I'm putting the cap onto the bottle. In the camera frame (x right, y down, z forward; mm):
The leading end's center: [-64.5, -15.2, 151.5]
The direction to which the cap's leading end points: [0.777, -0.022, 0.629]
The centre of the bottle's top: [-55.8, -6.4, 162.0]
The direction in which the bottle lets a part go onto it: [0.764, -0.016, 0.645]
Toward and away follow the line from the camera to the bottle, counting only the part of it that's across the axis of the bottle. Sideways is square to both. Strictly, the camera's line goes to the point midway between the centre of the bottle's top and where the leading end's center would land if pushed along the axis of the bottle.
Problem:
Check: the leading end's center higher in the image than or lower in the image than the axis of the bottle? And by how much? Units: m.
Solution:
0.0092 m higher

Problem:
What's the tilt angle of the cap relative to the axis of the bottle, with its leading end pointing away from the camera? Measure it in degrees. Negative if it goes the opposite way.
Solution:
-1

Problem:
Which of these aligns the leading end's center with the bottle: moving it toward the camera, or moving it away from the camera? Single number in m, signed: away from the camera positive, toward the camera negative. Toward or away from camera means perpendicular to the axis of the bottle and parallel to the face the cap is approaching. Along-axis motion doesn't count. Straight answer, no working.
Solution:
0.0019
